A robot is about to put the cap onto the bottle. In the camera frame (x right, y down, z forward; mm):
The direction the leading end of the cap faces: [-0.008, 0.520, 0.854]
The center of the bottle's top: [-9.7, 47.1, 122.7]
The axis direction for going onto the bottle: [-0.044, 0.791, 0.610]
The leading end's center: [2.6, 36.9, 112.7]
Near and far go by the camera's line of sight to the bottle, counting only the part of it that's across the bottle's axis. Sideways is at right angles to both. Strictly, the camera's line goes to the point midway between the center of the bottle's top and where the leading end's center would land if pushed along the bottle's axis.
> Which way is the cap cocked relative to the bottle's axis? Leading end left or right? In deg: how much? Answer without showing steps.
right, 2°

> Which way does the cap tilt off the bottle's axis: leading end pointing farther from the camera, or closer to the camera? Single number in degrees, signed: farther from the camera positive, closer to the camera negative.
21

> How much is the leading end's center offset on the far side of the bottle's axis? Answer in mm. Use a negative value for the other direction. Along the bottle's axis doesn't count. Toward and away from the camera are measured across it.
-1.5

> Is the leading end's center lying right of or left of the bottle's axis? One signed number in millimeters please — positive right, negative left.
11.7
